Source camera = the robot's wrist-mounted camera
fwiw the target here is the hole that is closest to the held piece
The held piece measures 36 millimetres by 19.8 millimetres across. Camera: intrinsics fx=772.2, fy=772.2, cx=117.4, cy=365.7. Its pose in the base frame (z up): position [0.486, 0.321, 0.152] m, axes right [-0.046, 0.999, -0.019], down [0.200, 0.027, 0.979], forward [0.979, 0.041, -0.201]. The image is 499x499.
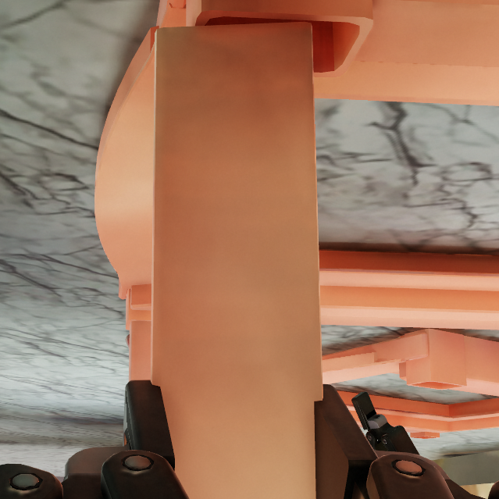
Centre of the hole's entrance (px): (275, 45)
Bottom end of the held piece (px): (231, 50)
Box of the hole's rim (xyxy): [192, 14, 366, 73]
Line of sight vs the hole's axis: 56°
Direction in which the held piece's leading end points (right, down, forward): [0.02, -0.98, 0.19]
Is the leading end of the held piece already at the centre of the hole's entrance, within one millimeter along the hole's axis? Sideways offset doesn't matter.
Yes
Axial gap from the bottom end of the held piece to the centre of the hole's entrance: 0.2 mm
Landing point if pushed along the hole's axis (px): (231, 49)
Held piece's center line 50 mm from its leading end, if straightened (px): (233, 246)
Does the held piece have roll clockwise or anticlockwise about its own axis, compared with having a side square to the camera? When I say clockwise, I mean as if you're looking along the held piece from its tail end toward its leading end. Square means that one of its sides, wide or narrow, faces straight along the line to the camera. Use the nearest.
Clockwise
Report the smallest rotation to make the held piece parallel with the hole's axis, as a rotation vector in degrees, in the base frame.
[0, -1, 0]
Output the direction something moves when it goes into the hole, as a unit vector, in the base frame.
[0.00, 0.00, -1.00]
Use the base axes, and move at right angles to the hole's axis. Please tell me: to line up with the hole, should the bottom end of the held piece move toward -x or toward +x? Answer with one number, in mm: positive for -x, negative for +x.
2.0
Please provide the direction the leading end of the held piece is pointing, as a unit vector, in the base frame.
[-0.01, 0.00, -1.00]
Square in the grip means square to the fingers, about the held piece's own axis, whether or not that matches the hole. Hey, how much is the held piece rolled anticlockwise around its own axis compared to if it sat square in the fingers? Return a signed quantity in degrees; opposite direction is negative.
8
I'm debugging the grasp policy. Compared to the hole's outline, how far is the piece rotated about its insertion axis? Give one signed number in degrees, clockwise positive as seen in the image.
-8°
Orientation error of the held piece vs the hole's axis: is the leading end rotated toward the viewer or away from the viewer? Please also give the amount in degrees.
Toward, 1°
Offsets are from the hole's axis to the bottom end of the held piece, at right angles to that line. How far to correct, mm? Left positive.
-10.5 mm
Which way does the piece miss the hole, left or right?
left
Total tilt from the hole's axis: 1°
